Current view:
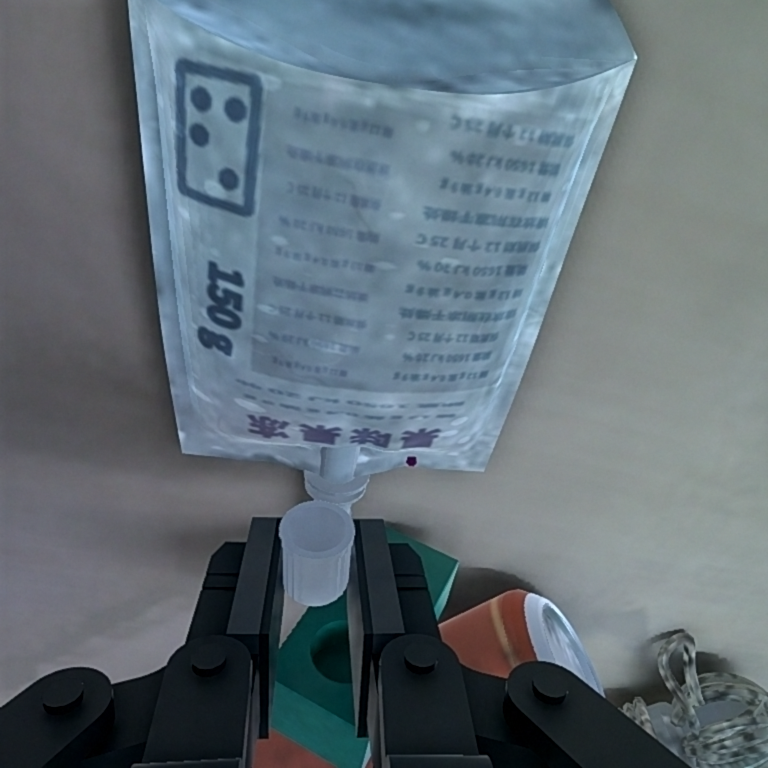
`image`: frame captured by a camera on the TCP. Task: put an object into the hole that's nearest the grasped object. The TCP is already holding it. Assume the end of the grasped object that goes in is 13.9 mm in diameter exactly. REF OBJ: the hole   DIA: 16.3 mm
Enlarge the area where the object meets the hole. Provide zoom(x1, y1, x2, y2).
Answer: zoom(180, 490, 410, 720)
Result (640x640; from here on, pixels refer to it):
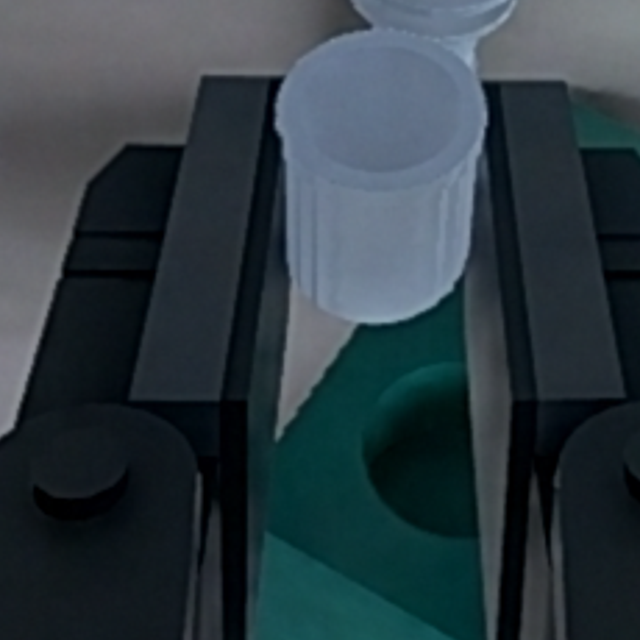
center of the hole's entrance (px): (458, 446)
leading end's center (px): (376, 255)
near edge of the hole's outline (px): (446, 538)
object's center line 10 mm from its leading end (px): (379, 170)
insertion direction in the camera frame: [-0.15, 0.81, 0.57]
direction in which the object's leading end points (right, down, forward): [-0.08, 0.80, 0.59]
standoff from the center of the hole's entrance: 24 mm
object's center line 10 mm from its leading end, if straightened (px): (388, 168)
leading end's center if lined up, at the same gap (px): (494, 263)
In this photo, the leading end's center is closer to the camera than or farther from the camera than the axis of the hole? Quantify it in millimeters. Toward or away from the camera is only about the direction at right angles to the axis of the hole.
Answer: 1 mm closer
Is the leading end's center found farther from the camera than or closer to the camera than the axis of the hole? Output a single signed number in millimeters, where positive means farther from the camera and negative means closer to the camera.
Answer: -1
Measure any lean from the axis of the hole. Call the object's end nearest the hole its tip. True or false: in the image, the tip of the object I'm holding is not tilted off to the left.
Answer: True
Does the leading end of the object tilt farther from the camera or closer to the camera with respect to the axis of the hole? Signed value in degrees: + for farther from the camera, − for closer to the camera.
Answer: 2
